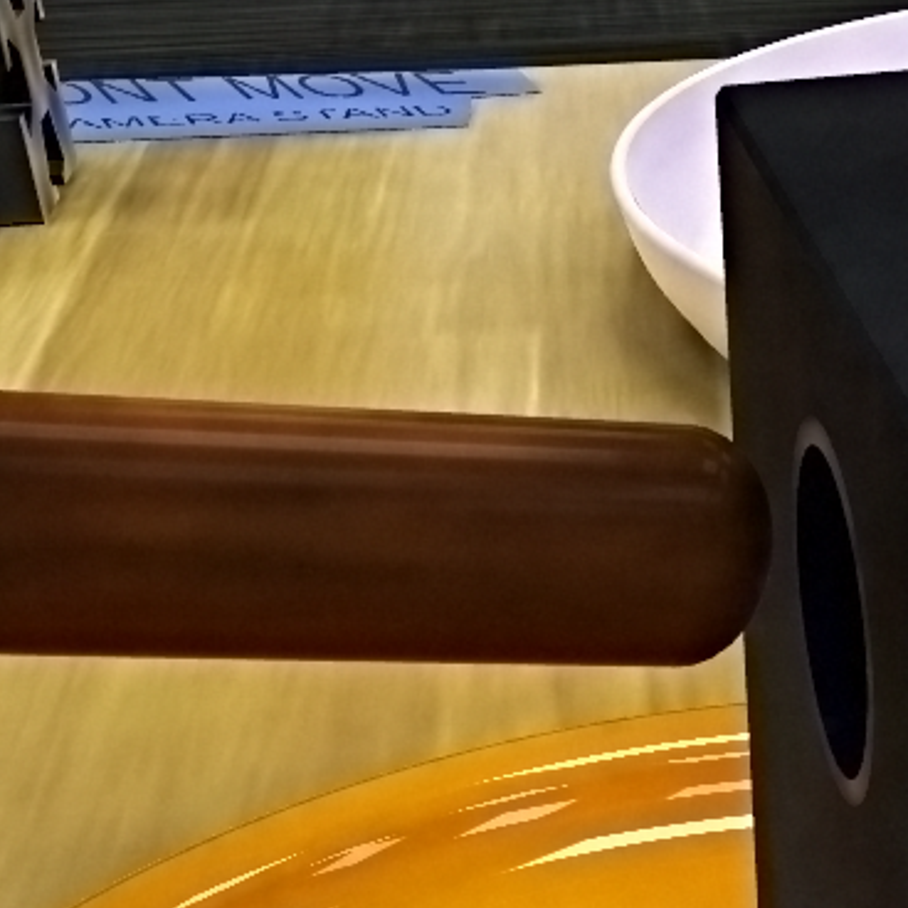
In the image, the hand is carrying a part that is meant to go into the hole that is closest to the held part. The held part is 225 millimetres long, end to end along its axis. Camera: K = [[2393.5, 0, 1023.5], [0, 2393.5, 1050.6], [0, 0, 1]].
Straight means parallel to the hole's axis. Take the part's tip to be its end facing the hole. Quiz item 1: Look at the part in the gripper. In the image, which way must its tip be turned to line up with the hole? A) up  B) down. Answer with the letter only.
A
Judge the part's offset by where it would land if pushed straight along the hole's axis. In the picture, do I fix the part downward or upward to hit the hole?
Fix it downward in the picture.
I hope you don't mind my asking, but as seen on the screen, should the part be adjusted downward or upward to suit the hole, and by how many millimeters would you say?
Downward, 4.0 mm
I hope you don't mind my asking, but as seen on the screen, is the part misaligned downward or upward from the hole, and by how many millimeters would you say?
Upward, 4.0 mm
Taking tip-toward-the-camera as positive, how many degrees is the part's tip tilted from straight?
-2 degrees
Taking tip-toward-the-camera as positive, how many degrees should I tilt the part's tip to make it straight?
2 degrees
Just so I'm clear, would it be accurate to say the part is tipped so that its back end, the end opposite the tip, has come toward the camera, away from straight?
Yes
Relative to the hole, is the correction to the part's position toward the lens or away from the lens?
Away from the lens
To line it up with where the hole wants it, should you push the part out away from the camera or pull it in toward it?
Push out
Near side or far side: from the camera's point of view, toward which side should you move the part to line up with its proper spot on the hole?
Far side
